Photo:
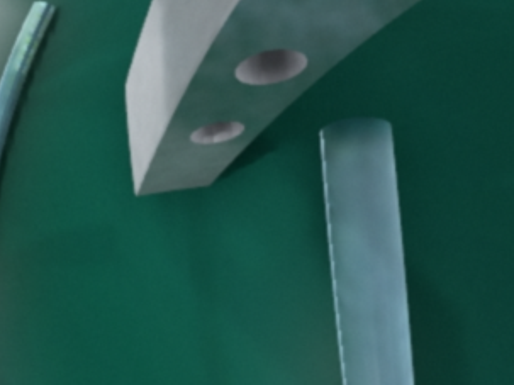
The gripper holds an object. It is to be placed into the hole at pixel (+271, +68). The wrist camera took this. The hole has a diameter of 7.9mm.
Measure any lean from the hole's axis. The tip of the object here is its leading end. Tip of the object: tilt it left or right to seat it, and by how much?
Left by 6.3°

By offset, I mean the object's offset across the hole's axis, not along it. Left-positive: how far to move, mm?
7.6 mm
